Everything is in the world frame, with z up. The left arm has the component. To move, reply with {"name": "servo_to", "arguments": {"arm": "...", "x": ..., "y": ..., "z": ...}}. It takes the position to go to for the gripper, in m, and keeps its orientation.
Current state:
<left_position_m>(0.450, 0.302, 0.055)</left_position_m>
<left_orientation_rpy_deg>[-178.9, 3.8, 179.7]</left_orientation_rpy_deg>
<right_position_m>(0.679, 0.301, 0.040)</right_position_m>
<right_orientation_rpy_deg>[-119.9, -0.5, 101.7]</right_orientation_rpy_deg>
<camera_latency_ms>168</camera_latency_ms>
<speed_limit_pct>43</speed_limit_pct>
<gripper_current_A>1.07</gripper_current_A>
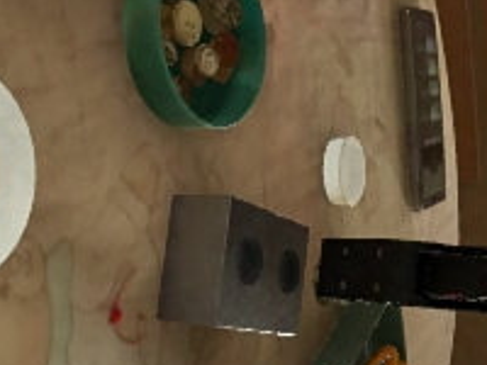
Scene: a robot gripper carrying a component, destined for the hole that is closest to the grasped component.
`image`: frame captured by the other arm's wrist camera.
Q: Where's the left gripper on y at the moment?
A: 0.302 m
